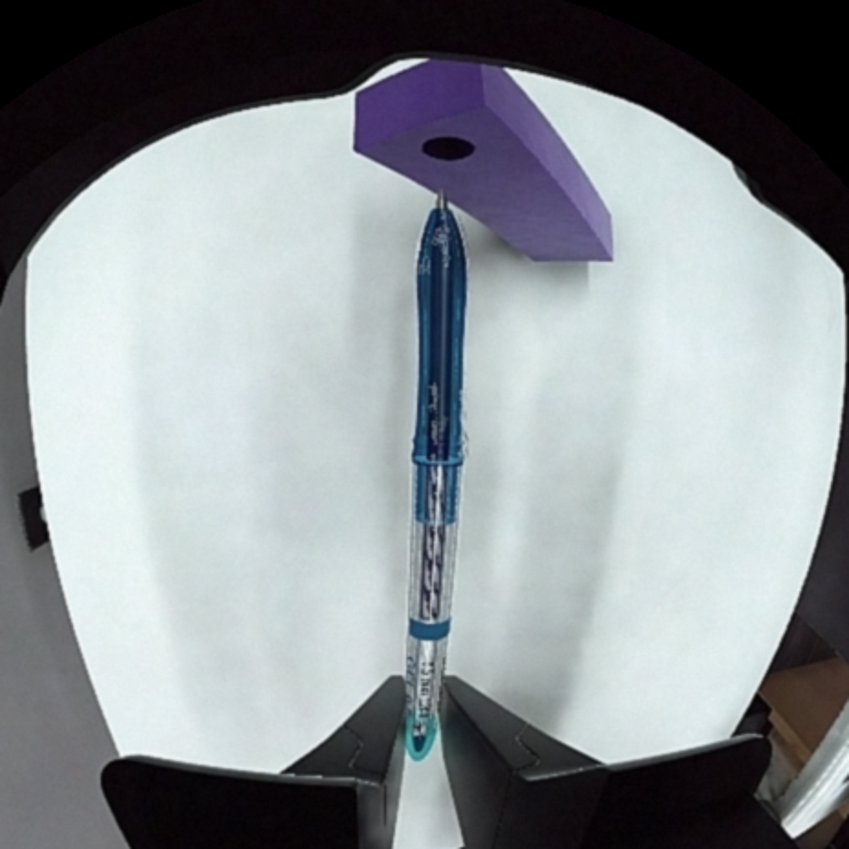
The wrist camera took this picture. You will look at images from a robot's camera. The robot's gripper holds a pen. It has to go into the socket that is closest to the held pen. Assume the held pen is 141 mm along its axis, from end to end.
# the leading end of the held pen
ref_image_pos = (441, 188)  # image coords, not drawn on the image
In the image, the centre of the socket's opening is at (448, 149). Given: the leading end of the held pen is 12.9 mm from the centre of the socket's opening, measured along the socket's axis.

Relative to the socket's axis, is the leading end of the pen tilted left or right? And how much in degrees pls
0°
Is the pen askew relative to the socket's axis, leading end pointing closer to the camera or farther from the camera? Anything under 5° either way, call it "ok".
ok
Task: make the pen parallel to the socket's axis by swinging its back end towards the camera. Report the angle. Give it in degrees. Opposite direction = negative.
1
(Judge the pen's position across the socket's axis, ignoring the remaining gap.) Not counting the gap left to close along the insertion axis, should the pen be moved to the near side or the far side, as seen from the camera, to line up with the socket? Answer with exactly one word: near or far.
far
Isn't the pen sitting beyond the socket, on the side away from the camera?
No
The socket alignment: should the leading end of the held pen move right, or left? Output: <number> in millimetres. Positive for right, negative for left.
2
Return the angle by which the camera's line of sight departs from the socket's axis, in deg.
57
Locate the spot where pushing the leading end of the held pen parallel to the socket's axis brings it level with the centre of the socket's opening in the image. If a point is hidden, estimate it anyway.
(440, 138)
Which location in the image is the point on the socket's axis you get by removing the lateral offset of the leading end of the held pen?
(449, 197)
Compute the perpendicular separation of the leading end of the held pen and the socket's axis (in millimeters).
5
